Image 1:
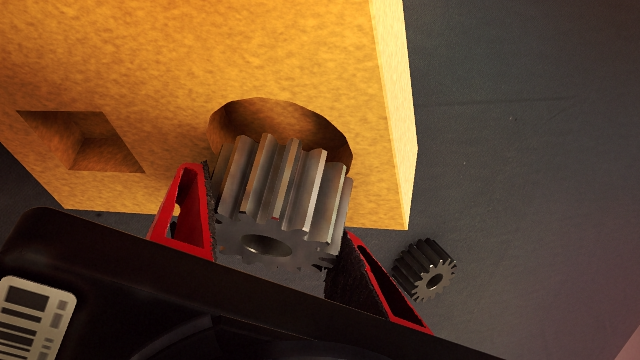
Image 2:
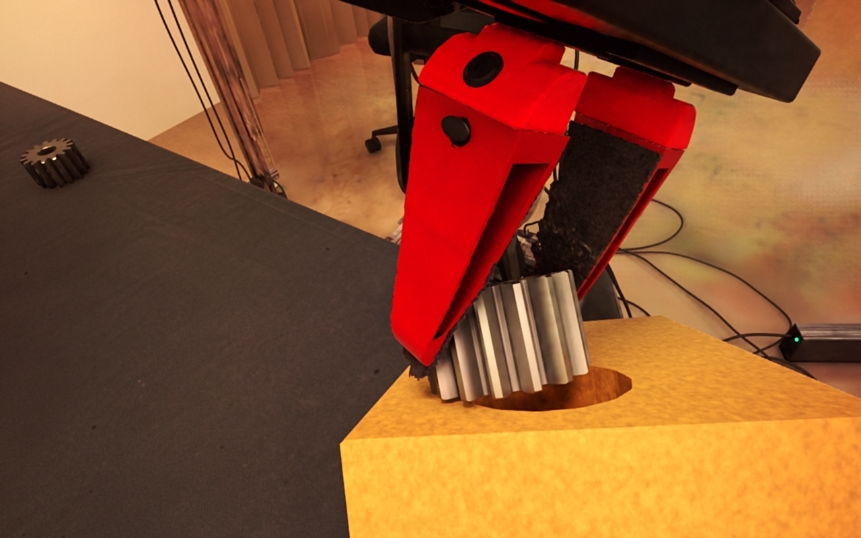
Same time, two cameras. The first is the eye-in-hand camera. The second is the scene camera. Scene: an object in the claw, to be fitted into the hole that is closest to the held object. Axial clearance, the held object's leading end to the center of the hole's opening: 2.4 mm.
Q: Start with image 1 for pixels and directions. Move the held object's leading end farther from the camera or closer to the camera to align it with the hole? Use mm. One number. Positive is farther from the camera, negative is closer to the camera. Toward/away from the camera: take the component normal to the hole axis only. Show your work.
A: Image 1: leading end at [285, 171], hole at [278, 148]
Image 2: leading end at [510, 377], hole at [541, 383]
Let g be the gap along the axis, d the offset away from image 1's camera, and s the offset to the right in image 1
s ≈ 3.9 mm
In image 1 it looks 6.1 mm out along the axis: 0.81 g + 0.58 d - 0.01 s = 6.1
In image 2 it looks -8.1 mm across the axis (right is positive): -0.93 d - 0.36 s = -8.1
Solving: g = 2.4 mm, d = 7.2 mm
Answer: -7.2

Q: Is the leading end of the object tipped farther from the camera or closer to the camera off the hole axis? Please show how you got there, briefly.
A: Leading end at [285, 171]
20 mm back along its center line: [270, 229]
If it were straight, that would be at [270, 226]
The difference has a component of 3.4 px farther from the camera
At about 1.62 px/mm, that's 3.4 / 1.62 = 2.1 mm
Its tail end leans asin(2.1 / 20) = 6° that way, so its leading end points closer to the camera
Answer: Closer
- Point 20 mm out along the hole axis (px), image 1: [262, 204]
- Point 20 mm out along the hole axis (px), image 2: [534, 309]
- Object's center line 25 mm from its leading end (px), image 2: [491, 285]
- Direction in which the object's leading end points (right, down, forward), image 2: [0.20, 0.98, -0.04]
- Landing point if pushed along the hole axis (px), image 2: [510, 386]
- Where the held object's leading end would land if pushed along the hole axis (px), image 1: [287, 165]
